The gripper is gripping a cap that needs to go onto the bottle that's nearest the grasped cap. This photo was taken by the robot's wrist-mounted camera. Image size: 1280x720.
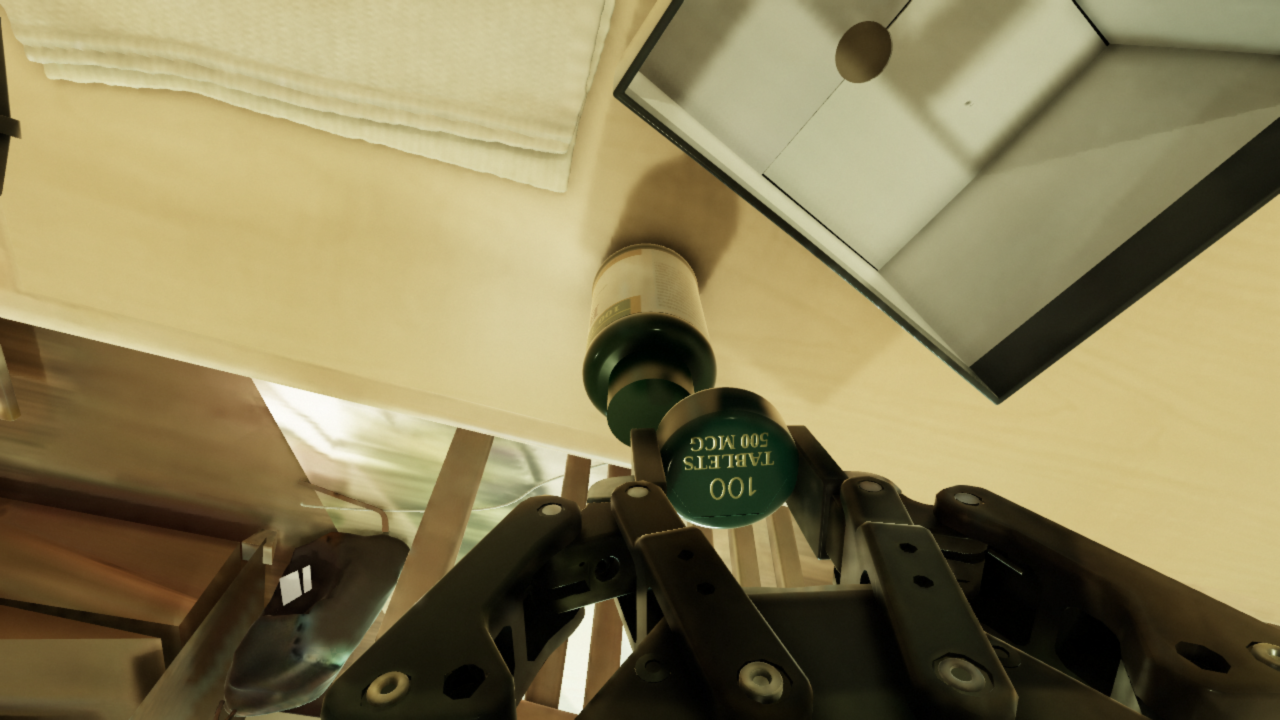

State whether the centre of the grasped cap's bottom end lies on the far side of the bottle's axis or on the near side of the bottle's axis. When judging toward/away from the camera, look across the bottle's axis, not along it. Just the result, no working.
Near side

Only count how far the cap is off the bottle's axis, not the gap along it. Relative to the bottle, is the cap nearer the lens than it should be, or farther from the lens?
Nearer

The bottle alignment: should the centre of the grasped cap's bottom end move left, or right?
Left

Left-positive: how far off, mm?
-20 mm

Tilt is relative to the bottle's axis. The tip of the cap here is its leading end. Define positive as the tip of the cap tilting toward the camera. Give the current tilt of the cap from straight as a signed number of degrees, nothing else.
-5

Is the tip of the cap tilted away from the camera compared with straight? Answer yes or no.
yes
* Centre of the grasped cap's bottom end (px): (720, 444)
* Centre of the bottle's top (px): (652, 416)
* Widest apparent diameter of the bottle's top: 91 px
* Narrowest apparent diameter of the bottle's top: 73 px
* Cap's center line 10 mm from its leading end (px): (725, 464)
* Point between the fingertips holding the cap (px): (716, 455)
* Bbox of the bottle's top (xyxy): [607, 378, 698, 451]
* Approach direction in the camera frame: [-0.02, -0.53, 0.85]
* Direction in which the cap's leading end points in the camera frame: [-0.01, -0.44, 0.90]
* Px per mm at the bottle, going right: 3.0
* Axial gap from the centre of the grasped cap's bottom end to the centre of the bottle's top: 24 mm
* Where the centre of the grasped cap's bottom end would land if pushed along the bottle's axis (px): (710, 397)
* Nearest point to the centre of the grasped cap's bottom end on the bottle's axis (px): (655, 464)
